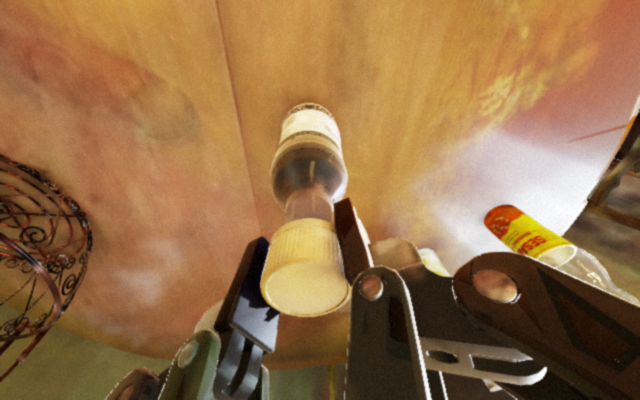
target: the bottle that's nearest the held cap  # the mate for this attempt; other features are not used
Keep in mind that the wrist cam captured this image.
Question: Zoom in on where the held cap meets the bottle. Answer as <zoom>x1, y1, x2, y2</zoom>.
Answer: <zoom>210, 180, 380, 350</zoom>
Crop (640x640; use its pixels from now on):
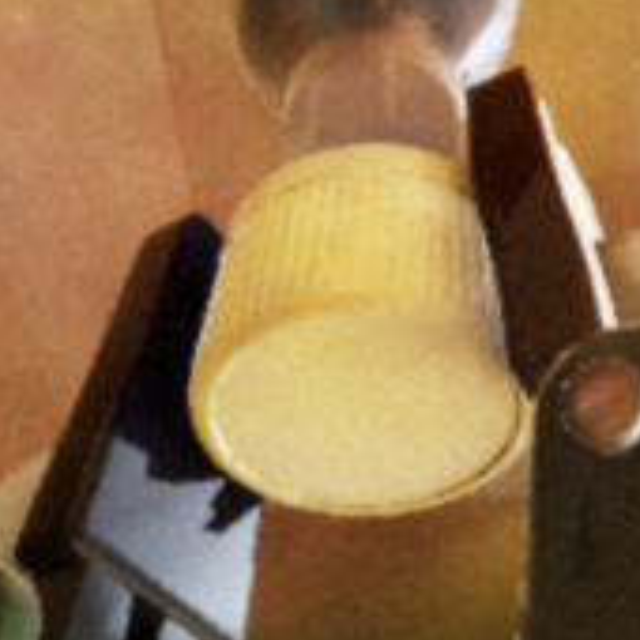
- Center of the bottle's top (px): (385, 206)
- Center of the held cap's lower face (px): (374, 263)
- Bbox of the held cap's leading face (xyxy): [226, 143, 520, 362]
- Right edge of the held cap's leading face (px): (521, 260)
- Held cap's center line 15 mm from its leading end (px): (372, 377)
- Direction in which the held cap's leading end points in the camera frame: [-0.04, -0.51, 0.86]
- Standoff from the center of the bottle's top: 11.7 mm
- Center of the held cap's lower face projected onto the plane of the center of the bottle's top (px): (373, 194)

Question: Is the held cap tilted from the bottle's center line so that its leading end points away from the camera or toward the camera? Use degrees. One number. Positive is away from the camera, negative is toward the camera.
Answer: 1

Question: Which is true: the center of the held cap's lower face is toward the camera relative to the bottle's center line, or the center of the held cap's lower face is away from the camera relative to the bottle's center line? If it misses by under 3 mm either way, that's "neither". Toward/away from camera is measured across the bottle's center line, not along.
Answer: neither

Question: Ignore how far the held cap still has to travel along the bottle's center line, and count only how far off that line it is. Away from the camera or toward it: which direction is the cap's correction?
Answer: Away from the camera.

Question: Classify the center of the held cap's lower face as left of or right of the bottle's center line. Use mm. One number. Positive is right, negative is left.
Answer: -1.6

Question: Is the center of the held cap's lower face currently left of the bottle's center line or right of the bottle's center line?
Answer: Left
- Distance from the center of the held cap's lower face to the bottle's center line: 2.5 mm
